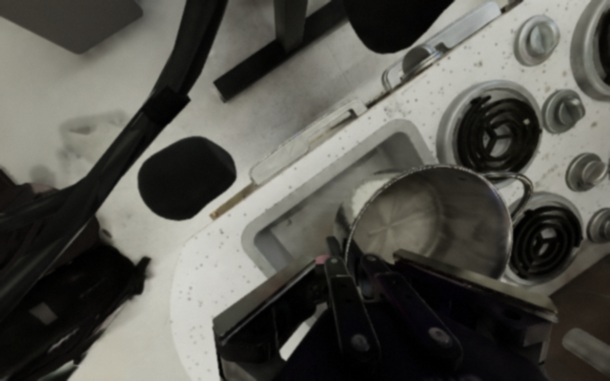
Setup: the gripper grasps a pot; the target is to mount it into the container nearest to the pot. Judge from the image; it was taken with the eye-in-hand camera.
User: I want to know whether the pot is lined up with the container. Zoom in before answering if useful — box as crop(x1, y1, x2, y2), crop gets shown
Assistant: crop(220, 1, 600, 381)
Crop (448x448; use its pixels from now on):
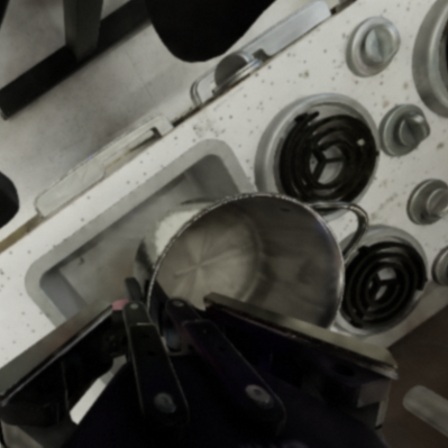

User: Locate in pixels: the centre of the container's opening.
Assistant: x=165, y=274

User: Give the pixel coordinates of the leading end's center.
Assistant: x=197, y=265

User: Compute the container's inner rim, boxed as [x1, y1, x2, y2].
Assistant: [32, 148, 283, 385]

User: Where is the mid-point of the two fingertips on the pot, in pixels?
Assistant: x=140, y=289

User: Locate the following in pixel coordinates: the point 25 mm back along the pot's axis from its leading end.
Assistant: x=214, y=276

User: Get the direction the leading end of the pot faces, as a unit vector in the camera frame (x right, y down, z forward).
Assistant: [-0.11, -0.17, 0.98]

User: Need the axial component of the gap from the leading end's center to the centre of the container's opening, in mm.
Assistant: 47.5

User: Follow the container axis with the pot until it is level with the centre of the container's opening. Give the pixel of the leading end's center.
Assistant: x=174, y=250

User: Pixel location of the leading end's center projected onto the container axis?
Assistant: x=186, y=294

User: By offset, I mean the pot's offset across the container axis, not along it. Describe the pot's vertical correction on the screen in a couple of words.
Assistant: Move it down
